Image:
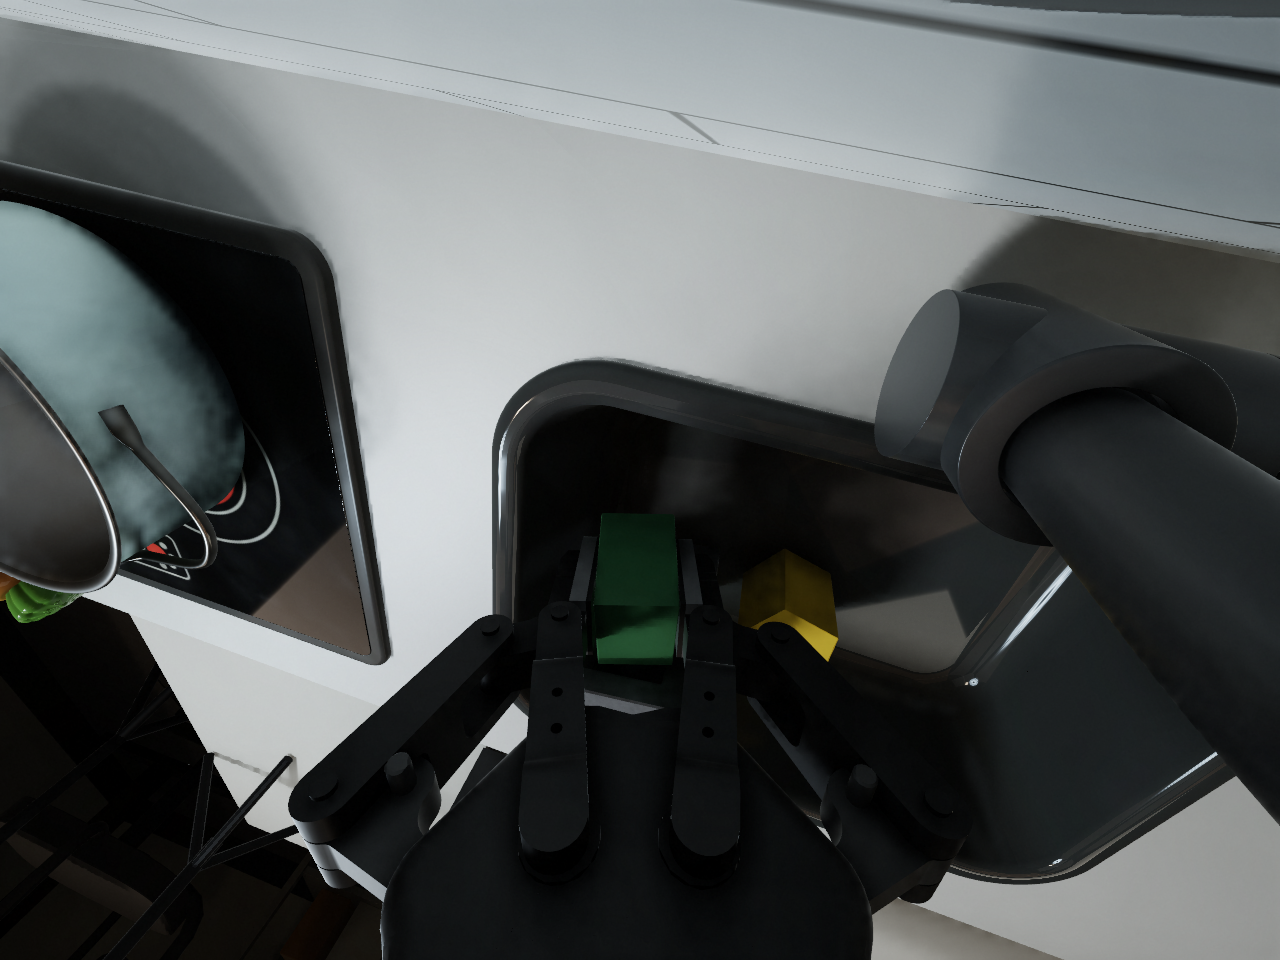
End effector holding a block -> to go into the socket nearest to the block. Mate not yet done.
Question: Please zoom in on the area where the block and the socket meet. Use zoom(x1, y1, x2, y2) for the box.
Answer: zoom(440, 470, 700, 730)
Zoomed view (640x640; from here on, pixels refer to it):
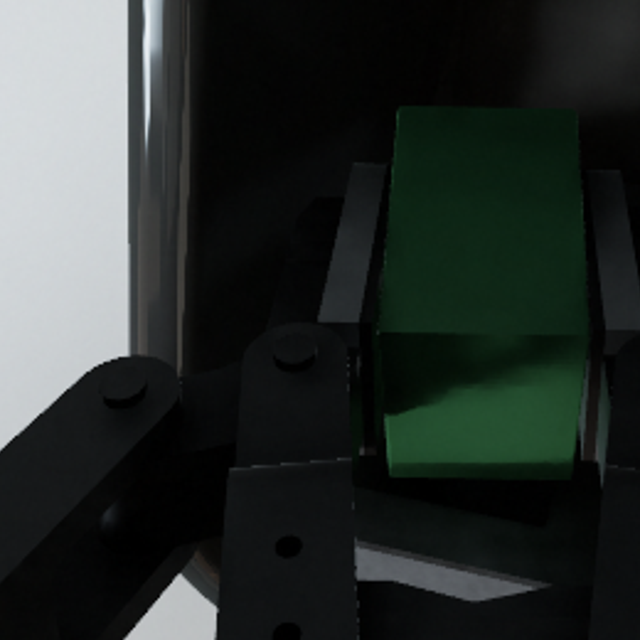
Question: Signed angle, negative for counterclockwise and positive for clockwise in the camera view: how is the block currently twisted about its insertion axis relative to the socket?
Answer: -13°
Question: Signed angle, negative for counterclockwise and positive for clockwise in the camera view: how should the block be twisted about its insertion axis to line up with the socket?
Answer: 13°
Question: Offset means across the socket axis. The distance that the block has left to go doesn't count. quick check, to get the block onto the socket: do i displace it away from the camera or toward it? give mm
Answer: toward the camera, 2 mm
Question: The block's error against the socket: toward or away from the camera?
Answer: Away
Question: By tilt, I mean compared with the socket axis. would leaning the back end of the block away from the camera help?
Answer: yes
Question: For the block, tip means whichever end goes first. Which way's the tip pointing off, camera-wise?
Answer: Away from the camera.
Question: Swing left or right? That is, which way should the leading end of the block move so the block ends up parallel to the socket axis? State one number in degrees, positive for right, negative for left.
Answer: 0
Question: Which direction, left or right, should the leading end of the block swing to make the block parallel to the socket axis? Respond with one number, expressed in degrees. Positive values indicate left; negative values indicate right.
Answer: 0
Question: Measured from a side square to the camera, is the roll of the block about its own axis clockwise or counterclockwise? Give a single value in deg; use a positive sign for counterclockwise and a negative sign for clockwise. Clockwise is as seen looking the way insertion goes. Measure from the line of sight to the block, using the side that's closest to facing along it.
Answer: 0
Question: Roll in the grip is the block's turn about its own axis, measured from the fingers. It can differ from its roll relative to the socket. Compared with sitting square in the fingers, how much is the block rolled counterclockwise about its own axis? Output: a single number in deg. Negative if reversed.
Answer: 1
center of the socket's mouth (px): (480, 397)
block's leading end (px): (482, 361)
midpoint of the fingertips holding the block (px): (485, 244)
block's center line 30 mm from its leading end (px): (485, 241)
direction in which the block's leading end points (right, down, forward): [-0.02, 0.74, 0.67]
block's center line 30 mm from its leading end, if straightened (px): (486, 209)
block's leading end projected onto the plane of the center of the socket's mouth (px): (481, 387)
